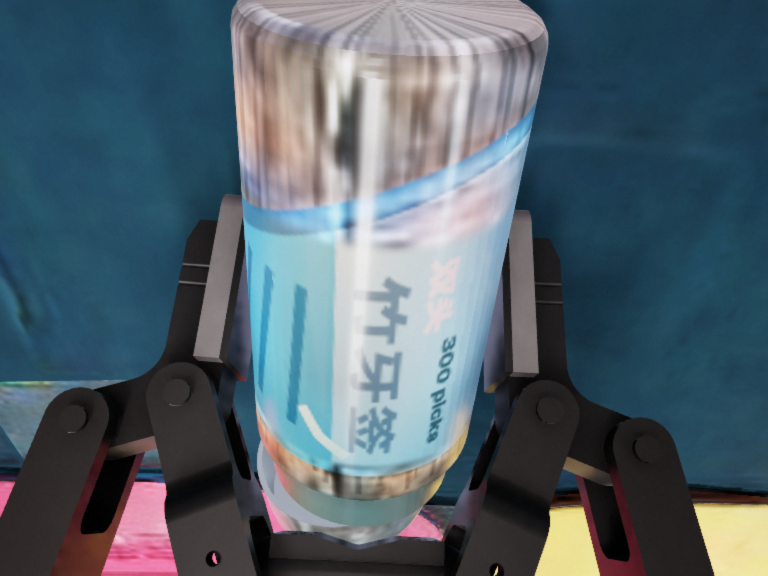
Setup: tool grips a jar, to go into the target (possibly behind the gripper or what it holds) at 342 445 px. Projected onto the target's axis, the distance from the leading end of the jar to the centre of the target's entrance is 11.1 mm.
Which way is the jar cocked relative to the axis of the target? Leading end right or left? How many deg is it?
Left, 10°
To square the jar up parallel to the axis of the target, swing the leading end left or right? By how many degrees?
Right, 10°
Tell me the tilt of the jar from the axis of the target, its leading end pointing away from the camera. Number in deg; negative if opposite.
-1
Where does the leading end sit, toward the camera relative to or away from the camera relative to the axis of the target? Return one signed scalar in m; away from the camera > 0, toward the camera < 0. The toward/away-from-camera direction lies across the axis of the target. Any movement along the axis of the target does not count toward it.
-0.0100
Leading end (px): x=361, y=446
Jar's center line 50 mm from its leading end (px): x=371, y=302
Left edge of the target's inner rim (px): x=261, y=466
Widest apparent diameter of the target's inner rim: 166 px
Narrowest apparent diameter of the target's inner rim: 135 px
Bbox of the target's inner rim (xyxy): [261, 382, 422, 521]
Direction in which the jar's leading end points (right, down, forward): [-0.07, 0.79, 0.61]
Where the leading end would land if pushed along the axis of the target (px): x=366, y=469
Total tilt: 10°
